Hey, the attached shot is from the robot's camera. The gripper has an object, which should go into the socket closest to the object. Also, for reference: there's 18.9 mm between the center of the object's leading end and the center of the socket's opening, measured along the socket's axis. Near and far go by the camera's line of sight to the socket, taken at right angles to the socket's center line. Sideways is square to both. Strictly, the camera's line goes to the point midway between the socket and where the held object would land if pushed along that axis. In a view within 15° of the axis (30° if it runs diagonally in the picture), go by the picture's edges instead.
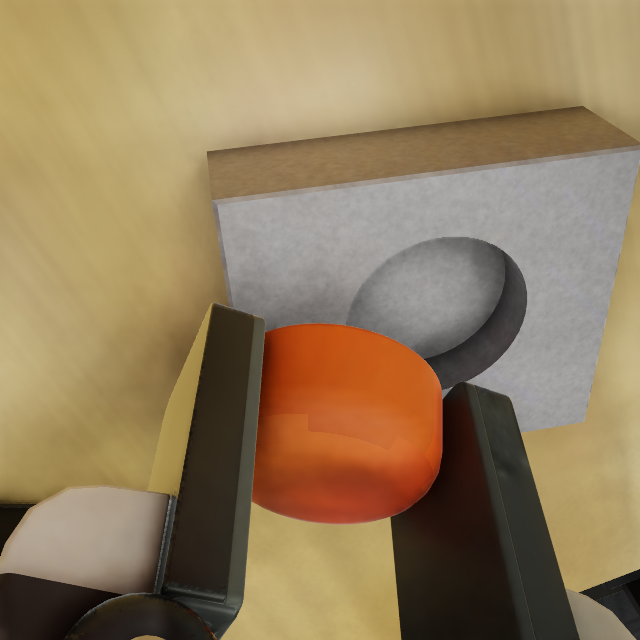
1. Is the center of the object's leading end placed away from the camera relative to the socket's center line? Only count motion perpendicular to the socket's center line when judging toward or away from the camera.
No

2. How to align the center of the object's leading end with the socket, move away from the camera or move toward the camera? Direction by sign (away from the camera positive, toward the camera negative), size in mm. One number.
11.6

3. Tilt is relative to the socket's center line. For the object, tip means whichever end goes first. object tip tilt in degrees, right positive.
21

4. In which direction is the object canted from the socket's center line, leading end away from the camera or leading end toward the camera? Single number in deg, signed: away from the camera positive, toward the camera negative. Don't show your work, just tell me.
-10

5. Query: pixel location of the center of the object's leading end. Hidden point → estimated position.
[332, 388]

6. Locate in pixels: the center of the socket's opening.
[437, 320]

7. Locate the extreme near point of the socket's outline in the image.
[410, 246]

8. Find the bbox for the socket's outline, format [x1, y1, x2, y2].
[346, 236, 527, 393]

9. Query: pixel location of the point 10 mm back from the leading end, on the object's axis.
[324, 453]

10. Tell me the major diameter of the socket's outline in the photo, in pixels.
190

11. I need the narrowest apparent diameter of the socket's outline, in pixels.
145

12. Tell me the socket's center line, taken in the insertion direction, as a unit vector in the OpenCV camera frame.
[-0.17, -0.56, 0.81]

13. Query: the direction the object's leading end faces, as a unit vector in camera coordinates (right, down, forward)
[0.11, -0.77, 0.62]

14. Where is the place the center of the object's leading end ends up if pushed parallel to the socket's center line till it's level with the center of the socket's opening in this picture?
[310, 312]
